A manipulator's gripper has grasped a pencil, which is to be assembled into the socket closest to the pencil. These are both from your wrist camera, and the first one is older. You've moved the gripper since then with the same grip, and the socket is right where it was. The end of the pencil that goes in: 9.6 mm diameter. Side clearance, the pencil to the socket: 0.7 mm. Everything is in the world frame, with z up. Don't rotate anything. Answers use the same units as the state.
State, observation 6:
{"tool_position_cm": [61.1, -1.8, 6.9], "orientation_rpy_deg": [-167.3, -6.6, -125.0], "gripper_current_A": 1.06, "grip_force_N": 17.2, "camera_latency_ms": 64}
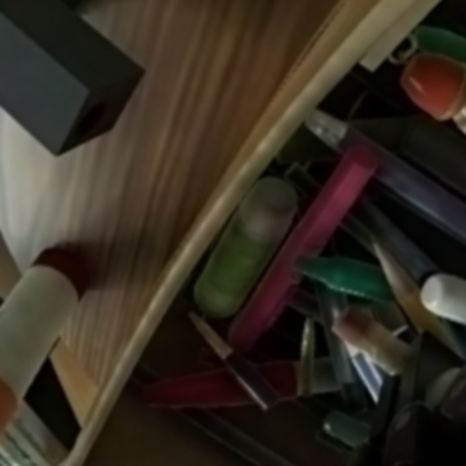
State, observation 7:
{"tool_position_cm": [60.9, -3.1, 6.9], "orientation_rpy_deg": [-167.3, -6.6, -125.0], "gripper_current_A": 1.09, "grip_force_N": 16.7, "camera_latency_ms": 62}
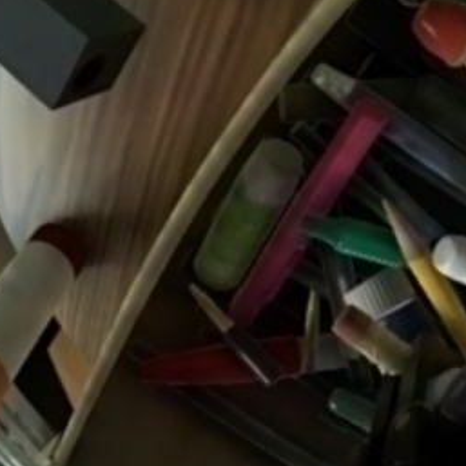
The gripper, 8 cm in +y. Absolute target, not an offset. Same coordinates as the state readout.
[60.9, 4.9, 6.9]
